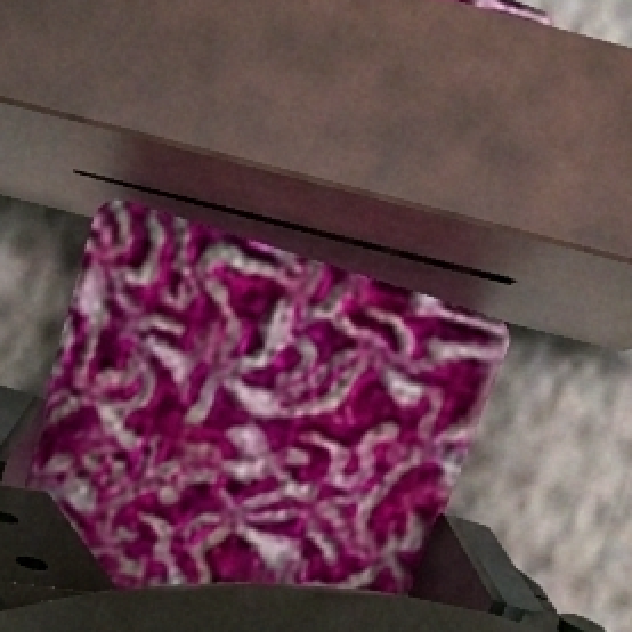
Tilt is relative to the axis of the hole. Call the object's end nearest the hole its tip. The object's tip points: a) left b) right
b
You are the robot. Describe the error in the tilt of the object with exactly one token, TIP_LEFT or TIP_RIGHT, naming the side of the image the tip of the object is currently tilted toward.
TIP_RIGHT
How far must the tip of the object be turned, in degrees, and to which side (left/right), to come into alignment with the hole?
4.3 degrees, left
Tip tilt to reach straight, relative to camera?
16.6° away from the camera.
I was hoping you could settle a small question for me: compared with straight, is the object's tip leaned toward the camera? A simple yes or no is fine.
Yes
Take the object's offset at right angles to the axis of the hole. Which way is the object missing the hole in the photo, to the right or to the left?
It's missing it to the right.
